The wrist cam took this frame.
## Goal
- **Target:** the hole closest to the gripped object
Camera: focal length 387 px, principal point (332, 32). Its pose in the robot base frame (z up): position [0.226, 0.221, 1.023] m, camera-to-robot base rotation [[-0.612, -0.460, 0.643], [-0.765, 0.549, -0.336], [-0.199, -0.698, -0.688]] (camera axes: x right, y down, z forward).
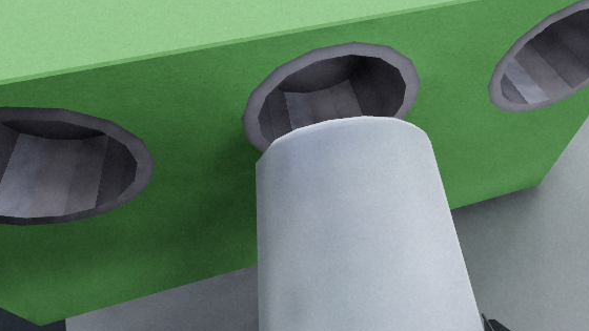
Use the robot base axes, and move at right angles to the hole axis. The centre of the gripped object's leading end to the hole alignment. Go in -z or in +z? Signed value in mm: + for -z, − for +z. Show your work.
Move right ≈ 0.9 mm, along [-0.40, -0.92, -0.02]
Move away from the camera ≈ 4.5 mm, along [0.01, 0.01, -1.00]
z: 0.9 × -0.02 + 4.5 × -1.0 = -4.5 mm
Answer: 4.5

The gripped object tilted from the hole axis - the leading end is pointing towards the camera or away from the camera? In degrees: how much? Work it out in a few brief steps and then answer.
If it were straight, the gripped object would be seen about 60° from end-on
It's seen about 72° from end-on
Its tail end leans 72 - 60 = 12° away from the camera, so its leading end points towards the camera
Answer: 12° towards

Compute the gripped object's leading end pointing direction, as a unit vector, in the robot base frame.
[0.82, -0.54, 0.21]

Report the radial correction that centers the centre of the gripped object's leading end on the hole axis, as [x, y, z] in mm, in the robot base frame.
[-0.3, -0.7, -4.5]

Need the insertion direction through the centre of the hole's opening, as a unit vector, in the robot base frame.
[0.92, -0.40, 0.00]

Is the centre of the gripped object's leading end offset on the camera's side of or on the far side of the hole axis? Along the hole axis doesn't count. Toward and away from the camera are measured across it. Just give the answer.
camera's side

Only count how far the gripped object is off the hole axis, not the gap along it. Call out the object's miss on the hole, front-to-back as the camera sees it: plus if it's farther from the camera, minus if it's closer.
-4.5 mm

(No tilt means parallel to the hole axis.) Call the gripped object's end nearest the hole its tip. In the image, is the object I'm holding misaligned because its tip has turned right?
Yes

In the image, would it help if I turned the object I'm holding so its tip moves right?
No

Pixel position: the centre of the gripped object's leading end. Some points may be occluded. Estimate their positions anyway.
(342, 146)

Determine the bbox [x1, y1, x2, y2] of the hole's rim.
[259, 55, 406, 154]

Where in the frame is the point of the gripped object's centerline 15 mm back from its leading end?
(354, 224)

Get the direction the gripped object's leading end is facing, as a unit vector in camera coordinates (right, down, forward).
[-0.13, -0.82, 0.56]

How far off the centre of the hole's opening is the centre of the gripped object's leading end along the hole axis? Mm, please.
12.6 mm

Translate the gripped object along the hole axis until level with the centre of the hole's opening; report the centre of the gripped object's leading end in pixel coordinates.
(327, 100)
